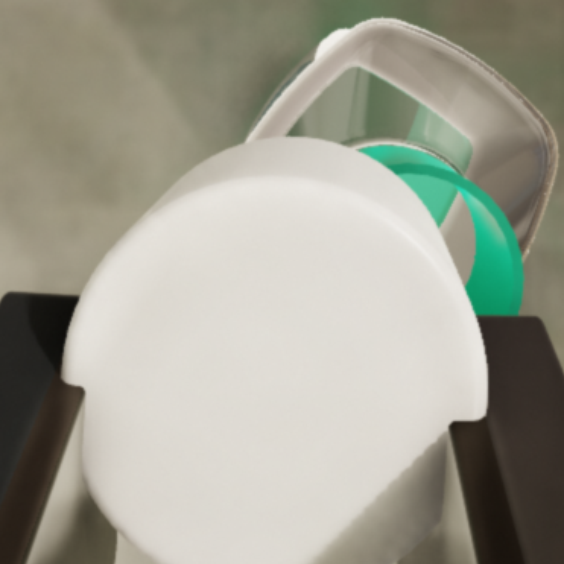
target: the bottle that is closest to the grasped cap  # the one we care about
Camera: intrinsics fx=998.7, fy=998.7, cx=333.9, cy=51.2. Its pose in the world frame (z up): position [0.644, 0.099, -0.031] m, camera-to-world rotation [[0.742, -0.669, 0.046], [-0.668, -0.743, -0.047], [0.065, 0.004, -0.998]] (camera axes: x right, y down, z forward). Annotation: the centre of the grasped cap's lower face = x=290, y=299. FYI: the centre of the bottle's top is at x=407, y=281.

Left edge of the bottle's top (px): x=288, y=282
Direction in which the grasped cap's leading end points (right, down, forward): [0.01, -0.03, 1.00]
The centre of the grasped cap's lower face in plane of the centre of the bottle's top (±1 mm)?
No
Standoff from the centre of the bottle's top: 13.6 mm
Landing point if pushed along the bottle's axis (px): x=287, y=259
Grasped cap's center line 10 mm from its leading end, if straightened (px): x=294, y=340
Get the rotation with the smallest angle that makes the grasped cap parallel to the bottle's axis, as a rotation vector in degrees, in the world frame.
[2, 4, 0]
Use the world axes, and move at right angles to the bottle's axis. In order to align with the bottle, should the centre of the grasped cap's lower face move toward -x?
No
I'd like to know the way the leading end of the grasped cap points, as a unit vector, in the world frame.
[0.07, -0.03, -1.00]
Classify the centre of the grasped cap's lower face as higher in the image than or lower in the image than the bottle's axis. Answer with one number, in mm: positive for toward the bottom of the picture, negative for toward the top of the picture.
-2.0
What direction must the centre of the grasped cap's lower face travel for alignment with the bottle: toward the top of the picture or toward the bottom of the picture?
Down
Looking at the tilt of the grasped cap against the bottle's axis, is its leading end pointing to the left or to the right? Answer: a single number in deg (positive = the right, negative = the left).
4
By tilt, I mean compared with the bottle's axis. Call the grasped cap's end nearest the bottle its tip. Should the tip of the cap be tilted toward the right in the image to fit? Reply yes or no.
no
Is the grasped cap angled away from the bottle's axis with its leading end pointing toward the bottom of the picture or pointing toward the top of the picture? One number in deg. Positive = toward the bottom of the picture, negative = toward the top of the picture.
-1
